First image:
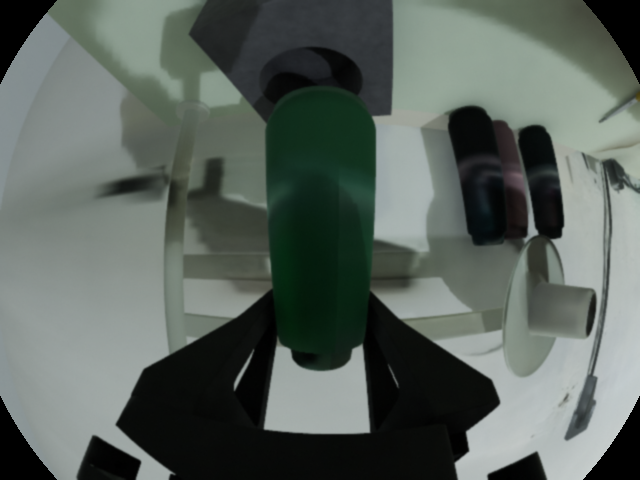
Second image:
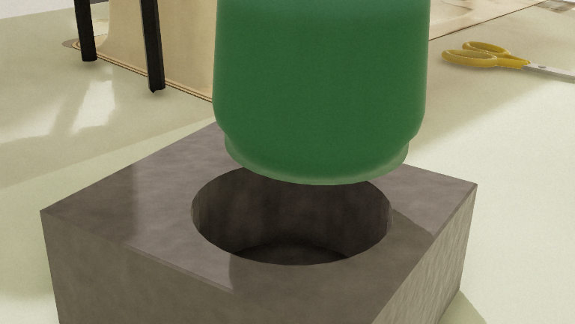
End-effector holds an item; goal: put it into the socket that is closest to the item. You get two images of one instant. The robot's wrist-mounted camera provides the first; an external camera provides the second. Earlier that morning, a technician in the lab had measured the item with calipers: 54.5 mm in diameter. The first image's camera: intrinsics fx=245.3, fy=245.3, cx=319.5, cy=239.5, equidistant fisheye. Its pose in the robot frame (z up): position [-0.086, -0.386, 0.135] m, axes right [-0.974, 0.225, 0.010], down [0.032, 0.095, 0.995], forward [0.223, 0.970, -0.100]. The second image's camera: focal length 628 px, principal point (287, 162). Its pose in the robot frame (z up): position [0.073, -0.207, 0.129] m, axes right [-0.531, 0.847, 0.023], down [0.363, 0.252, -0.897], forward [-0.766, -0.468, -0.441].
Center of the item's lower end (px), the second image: (316, 141)
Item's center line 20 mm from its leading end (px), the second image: (319, 69)
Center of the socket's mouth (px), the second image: (291, 206)
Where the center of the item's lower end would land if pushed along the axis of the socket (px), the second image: (313, 204)
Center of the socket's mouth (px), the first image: (310, 84)
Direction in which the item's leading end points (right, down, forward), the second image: [-0.03, 0.89, 0.45]
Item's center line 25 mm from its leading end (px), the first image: (320, 158)
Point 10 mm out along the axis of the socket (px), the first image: (310, 98)
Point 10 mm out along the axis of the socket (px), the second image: (292, 174)
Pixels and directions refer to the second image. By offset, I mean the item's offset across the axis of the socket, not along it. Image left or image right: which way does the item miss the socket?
Image right
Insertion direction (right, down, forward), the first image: [-0.01, -0.99, 0.10]
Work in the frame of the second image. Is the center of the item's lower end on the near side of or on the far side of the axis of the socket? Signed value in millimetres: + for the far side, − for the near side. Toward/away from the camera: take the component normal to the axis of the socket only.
1.5
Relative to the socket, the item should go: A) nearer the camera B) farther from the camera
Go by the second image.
A
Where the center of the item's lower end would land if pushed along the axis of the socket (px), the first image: (320, 88)
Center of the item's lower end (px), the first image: (320, 115)
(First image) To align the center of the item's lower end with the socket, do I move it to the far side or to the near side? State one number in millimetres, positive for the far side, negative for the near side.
-3.2
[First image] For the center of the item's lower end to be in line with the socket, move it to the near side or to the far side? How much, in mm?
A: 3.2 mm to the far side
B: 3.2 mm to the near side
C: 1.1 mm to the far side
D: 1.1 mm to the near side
B
